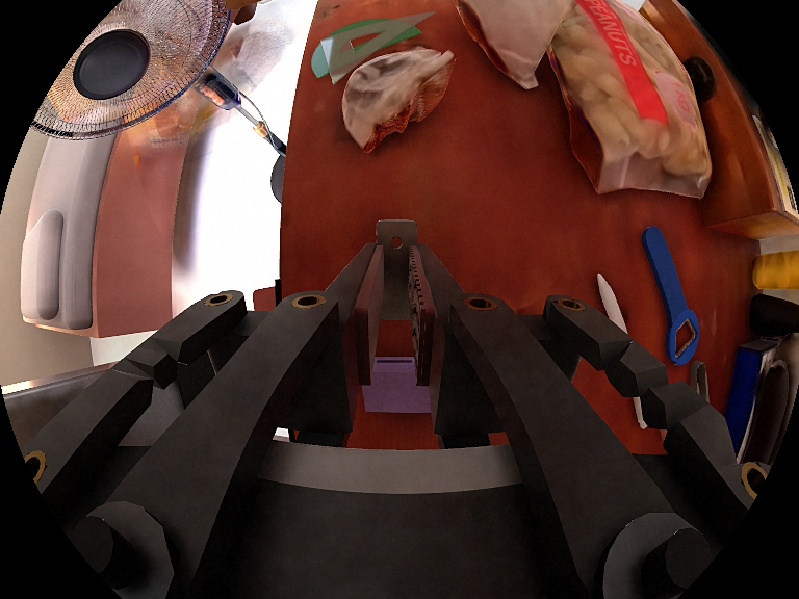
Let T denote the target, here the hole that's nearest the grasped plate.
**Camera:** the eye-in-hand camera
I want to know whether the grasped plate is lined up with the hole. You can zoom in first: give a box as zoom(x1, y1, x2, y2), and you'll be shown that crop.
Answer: zoom(300, 190, 520, 410)
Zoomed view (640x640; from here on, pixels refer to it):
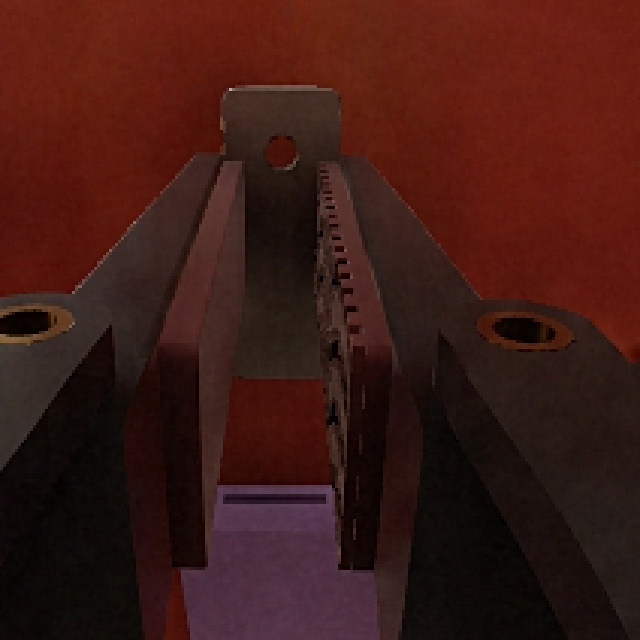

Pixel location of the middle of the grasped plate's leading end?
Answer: [279, 378]

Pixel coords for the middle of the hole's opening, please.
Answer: [275, 499]

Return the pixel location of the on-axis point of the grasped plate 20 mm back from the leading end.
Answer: [280, 264]

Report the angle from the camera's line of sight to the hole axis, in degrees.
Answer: 57

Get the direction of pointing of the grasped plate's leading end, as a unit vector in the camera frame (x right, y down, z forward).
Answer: [-0.01, 0.93, 0.37]

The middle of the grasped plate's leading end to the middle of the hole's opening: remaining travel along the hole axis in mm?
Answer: 26 mm

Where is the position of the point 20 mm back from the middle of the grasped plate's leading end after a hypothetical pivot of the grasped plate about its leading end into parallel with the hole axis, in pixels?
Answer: [273, 263]

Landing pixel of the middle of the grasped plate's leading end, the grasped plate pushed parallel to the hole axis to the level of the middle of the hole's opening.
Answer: [287, 505]

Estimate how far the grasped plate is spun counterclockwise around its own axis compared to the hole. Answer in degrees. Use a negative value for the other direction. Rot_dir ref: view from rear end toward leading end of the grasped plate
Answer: 6

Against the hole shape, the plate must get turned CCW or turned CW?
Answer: CW

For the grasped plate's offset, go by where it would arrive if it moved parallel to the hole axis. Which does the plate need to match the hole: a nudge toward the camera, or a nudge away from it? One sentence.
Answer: It needs a nudge away from the camera.

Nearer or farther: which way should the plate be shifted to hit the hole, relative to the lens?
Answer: Farther

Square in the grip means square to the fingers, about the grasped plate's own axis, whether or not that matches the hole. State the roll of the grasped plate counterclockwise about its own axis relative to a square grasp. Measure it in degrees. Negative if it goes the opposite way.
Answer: 2
